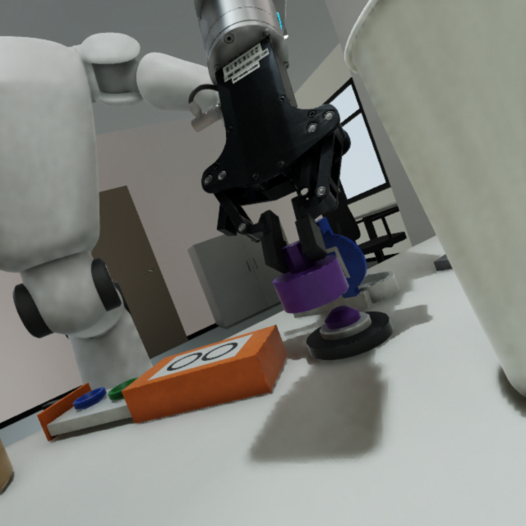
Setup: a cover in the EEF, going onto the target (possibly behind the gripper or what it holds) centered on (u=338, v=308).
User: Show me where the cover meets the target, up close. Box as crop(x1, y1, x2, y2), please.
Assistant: crop(260, 220, 380, 340)
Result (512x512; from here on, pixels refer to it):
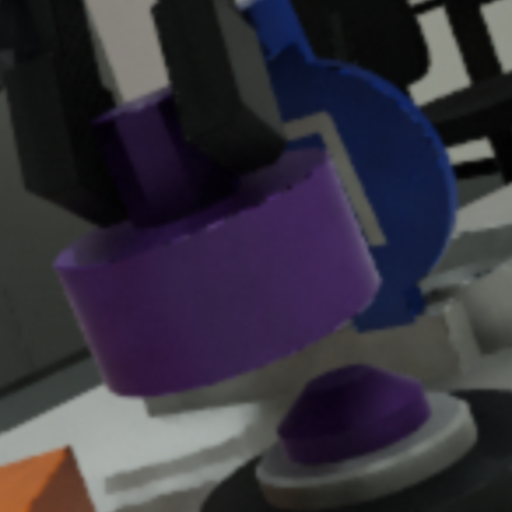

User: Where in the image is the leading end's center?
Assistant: (241, 332)

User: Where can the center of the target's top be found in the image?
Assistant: (337, 377)

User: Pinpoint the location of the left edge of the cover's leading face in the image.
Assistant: (106, 384)

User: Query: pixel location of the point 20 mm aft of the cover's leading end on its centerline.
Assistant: (182, 192)

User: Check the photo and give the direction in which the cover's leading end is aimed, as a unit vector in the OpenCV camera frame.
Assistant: [0.39, 0.91, 0.10]

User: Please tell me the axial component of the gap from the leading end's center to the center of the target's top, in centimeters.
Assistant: 1.1

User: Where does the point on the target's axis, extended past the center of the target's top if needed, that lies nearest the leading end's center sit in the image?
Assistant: (309, 303)

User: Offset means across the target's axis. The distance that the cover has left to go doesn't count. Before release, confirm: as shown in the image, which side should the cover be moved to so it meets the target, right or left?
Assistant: Right

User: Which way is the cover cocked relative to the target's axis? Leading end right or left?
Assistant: right

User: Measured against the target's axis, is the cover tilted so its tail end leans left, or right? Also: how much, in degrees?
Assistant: 2 degrees left

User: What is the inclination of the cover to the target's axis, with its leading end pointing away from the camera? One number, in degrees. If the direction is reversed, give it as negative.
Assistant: 3

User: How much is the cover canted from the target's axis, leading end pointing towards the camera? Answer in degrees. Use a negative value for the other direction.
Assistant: -3

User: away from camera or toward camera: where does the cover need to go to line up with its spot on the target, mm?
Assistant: away from camera, 3 mm
